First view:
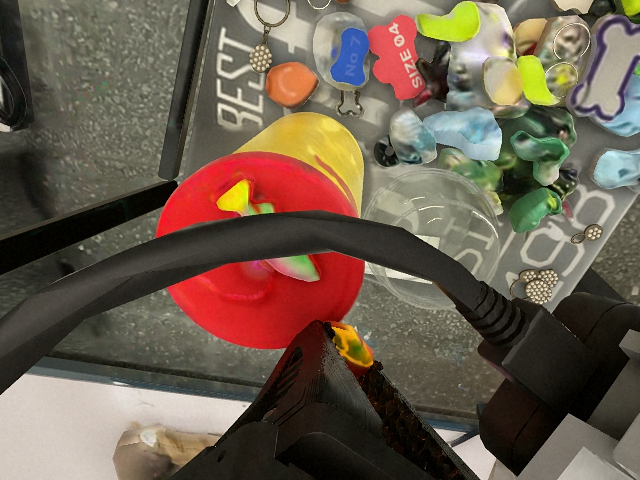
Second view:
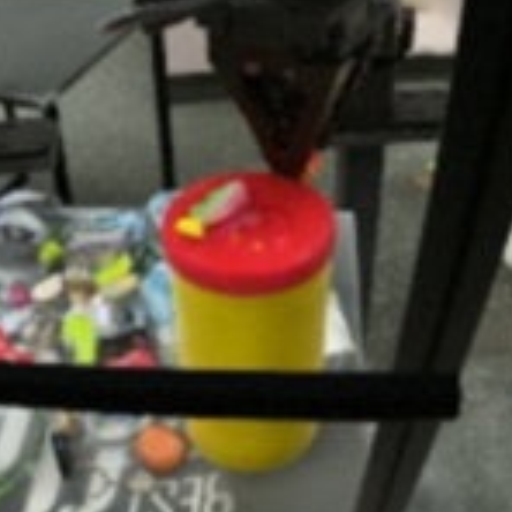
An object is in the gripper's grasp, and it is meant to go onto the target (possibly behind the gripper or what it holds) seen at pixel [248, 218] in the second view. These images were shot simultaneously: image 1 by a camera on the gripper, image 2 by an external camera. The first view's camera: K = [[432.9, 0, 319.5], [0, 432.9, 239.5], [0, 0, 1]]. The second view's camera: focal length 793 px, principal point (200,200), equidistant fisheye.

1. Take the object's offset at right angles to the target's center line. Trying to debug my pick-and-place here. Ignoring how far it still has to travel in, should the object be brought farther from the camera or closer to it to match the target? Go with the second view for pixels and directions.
Closer
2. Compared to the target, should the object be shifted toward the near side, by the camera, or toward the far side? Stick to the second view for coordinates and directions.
Toward the near side, 42.5 mm.
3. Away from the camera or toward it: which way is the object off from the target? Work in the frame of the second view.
away
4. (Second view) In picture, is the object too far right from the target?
Yes
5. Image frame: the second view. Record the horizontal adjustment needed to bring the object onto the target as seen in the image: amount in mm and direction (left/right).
24.9 mm left
